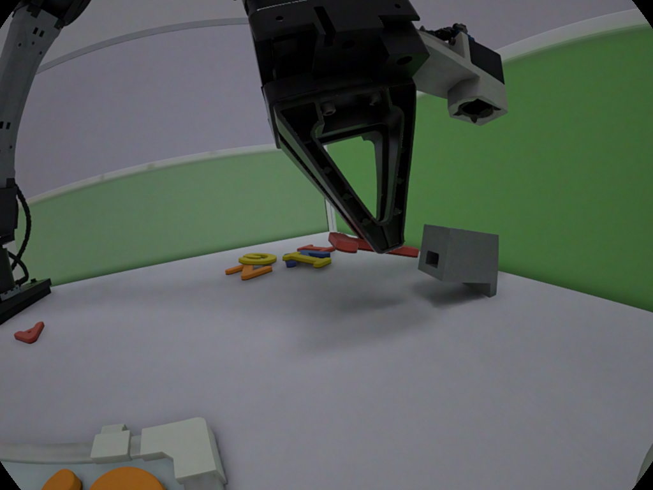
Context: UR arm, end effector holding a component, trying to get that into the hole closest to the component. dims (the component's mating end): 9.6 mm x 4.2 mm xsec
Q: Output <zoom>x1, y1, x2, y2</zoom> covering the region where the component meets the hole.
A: <zoom>330, 180, 460, 310</zoom>
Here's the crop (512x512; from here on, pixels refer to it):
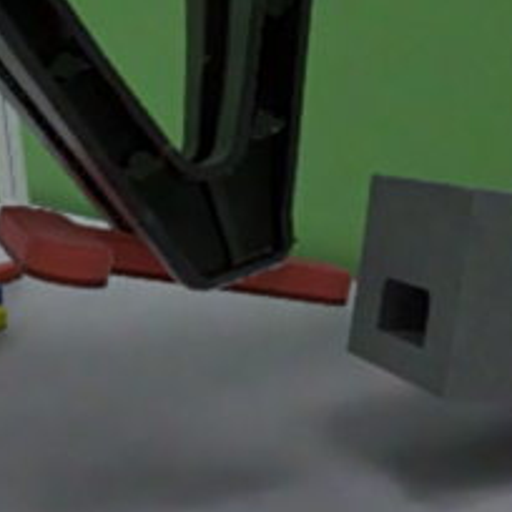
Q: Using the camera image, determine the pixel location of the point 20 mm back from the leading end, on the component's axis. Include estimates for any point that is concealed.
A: [201, 264]
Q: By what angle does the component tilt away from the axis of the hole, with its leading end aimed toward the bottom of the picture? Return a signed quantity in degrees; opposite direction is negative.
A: 3
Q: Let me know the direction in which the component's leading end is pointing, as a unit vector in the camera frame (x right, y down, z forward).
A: [0.98, 0.14, 0.14]
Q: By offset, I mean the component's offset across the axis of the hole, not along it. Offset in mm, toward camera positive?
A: 2.6 mm
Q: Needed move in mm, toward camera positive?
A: -2.6 mm
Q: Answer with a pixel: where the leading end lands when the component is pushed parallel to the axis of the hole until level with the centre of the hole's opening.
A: [415, 291]
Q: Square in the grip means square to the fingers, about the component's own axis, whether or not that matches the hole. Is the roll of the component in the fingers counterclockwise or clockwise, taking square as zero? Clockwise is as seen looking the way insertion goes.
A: clockwise
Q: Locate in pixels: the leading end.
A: [346, 285]
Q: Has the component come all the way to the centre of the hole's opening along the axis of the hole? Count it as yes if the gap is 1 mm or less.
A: no
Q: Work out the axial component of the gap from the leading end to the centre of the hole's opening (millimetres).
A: 10.4
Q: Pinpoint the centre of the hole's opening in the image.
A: [403, 311]
